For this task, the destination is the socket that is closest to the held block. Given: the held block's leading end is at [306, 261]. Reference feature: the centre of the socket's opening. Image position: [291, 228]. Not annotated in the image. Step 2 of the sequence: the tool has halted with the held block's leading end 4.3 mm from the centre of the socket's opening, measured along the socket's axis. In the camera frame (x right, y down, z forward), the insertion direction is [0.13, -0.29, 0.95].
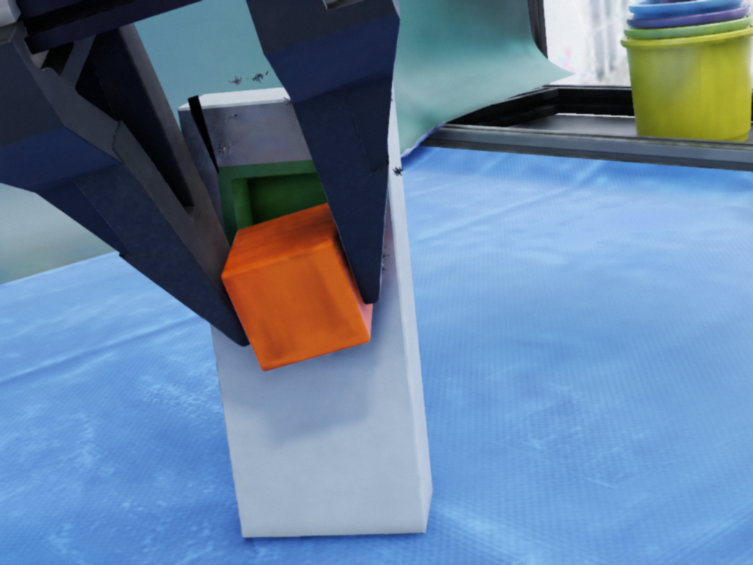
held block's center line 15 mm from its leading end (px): [300, 289]
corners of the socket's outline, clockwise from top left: [230, 178], [340, 170], [353, 278], [245, 285]
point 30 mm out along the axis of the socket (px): [263, 264]
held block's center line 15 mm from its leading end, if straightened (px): [293, 279]
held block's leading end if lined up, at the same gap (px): [288, 233]
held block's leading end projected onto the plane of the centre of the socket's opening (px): [309, 256]

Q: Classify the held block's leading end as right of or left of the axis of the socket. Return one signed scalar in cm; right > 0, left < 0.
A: 0.41

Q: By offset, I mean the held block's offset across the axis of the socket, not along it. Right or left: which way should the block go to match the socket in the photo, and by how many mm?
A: Left, 4.1 mm

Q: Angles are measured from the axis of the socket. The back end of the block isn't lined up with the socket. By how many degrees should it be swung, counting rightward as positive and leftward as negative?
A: -5°

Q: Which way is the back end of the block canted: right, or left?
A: It's canted right.

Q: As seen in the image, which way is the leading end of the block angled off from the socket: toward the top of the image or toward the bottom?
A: top

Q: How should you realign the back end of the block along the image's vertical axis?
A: Tilt it up

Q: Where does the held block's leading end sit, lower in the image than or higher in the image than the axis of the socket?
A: lower

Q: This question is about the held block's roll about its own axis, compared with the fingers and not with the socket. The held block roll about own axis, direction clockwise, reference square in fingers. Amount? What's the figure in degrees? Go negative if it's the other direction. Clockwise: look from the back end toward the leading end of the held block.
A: -1

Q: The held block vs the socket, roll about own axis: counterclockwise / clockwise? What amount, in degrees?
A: 12 deg counterclockwise
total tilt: 10 deg
